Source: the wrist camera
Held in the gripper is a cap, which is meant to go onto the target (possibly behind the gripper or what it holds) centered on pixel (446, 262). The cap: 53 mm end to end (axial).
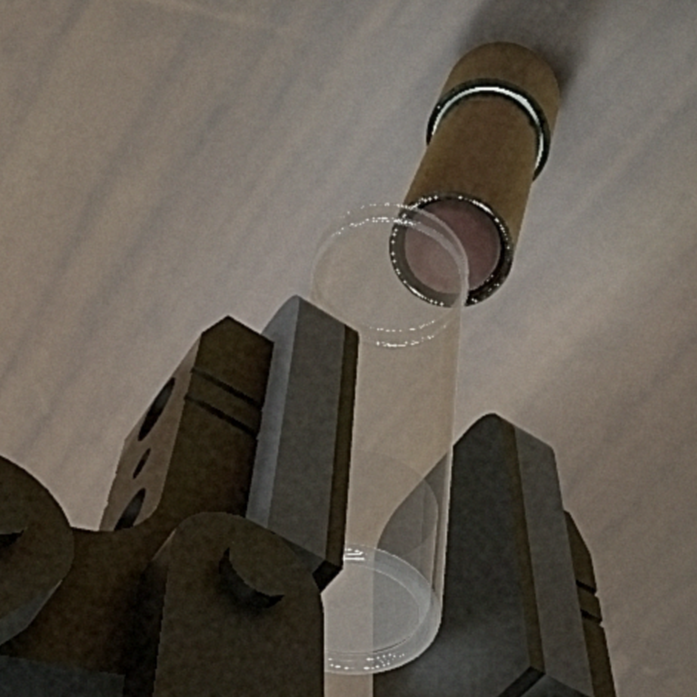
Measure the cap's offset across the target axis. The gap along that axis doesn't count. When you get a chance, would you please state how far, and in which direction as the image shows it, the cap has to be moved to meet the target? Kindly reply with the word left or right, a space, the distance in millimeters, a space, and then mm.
right 5.9 mm

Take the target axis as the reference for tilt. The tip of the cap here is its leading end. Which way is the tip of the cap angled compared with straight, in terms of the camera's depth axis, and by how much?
Toward the camera, 9°

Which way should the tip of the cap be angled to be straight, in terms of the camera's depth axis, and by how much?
Away from the camera, 9°

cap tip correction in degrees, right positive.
8

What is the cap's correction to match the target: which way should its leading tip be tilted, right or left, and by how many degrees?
Right, 8 degrees
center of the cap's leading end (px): x=390, y=269
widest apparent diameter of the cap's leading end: 156 px
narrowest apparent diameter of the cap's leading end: 127 px
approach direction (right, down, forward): [0.17, -0.54, 0.83]
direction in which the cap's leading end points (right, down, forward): [0.07, -0.70, 0.72]
